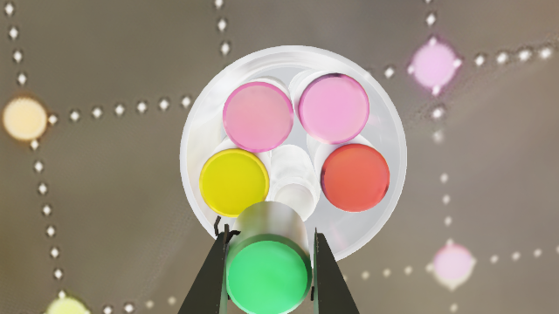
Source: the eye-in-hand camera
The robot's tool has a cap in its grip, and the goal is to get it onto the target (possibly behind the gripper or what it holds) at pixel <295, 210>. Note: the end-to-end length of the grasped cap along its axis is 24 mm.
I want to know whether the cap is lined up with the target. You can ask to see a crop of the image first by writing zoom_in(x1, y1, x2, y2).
zoom_in(200, 190, 320, 310)
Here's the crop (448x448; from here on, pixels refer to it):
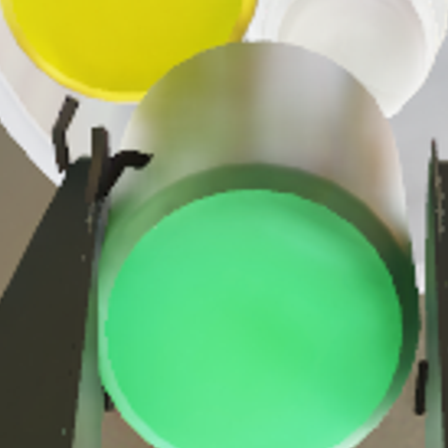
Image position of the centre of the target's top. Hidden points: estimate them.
[355, 76]
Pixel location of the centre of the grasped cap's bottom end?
[258, 176]
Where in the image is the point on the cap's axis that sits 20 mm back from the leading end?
[254, 305]
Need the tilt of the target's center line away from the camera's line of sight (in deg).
13 degrees
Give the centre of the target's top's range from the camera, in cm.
16.2 cm
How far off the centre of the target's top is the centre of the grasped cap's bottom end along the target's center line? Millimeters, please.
Unclear from nearly end-on: about 10 to 27 mm. A look from the side would settle it.
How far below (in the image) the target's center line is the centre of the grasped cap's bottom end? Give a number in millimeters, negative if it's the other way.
1.5
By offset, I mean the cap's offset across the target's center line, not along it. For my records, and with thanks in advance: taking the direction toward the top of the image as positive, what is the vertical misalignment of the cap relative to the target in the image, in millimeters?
-1.5 mm
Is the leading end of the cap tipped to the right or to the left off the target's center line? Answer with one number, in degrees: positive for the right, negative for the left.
0
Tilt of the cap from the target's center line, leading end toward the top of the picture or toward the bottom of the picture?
up
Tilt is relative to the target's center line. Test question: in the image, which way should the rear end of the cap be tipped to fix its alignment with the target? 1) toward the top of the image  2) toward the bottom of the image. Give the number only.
1
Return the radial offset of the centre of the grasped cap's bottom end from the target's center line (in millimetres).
6.4 mm
